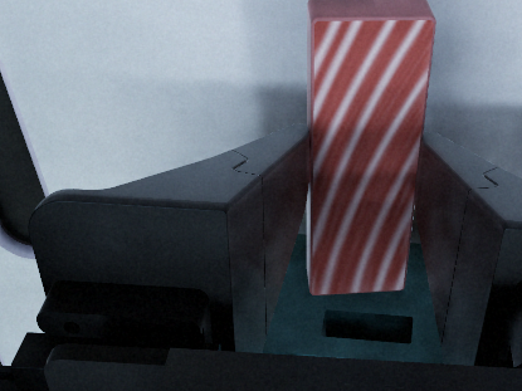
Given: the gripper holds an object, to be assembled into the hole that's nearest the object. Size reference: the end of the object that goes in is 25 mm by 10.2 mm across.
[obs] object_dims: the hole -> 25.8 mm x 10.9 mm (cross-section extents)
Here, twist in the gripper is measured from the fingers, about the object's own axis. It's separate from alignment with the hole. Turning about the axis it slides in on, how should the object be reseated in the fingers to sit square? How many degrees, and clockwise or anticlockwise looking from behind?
9.1 degrees clockwise

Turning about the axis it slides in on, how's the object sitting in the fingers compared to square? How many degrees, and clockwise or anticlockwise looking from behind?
9.1 degrees anticlockwise

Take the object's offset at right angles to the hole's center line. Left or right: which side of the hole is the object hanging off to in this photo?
left

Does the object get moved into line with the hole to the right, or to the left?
right

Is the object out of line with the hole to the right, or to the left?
left

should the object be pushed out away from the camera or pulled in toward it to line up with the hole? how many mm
pushed out away from the camera, 6 mm

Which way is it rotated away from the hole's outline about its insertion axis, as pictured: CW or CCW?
CCW
